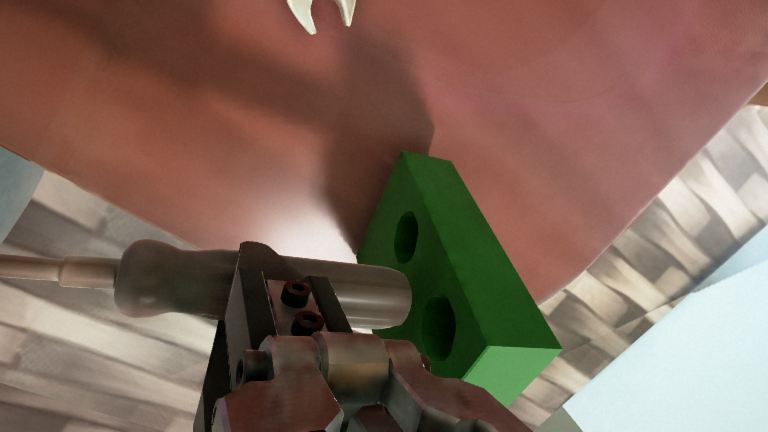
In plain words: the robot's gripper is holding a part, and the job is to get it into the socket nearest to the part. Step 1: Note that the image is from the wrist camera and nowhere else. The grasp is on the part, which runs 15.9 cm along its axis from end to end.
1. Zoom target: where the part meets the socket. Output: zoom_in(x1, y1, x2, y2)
zoom_in(120, 12, 540, 432)
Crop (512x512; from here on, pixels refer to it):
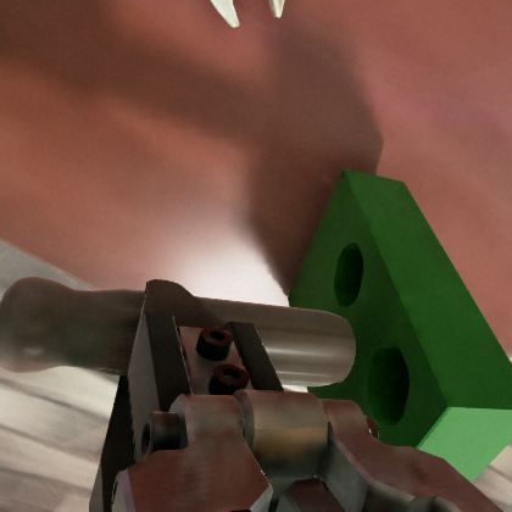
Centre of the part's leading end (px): (345, 350)
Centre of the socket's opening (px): (387, 384)
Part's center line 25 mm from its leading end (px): (262, 343)
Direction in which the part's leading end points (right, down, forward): [0.87, 0.16, 0.46]
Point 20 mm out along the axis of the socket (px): (317, 380)
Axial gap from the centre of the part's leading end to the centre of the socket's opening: 7.9 mm
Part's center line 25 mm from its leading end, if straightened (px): (259, 343)
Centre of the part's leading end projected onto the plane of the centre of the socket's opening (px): (370, 352)
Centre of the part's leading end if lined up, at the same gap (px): (360, 382)

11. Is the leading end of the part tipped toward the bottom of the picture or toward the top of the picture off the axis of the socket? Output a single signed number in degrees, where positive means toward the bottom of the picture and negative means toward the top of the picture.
0

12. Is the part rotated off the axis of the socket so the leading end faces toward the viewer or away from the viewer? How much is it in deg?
6° away

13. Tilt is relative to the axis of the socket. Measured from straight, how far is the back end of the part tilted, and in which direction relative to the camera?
6°, toward the camera

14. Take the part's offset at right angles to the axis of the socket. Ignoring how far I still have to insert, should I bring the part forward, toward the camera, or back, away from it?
I should bring it forward.

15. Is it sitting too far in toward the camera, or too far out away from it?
Too far out away from it
